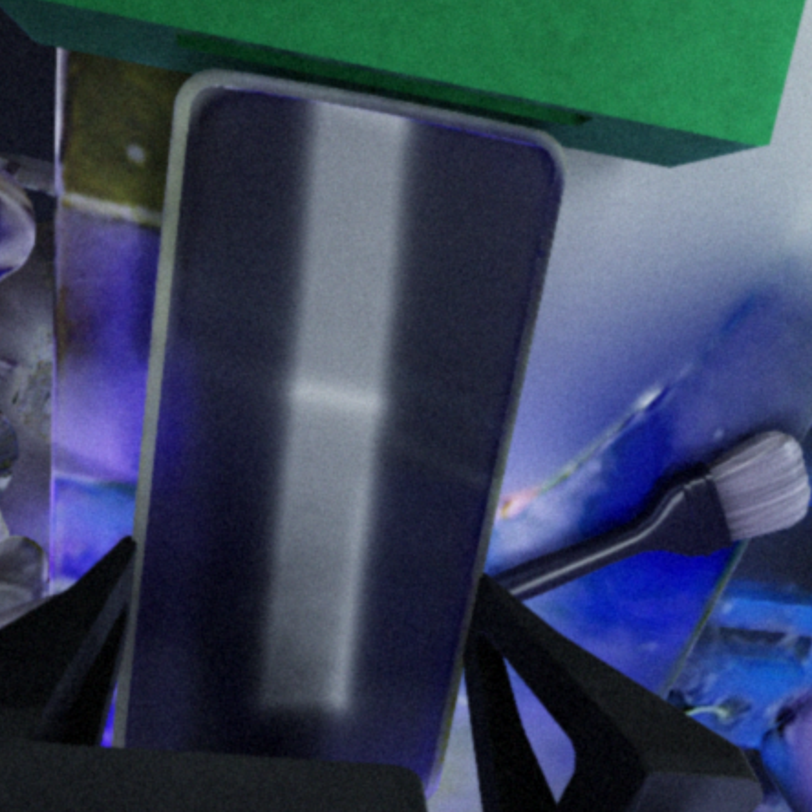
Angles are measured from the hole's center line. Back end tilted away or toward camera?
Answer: away
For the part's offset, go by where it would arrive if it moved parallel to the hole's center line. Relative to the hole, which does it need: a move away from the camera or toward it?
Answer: toward
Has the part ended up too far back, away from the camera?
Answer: Yes
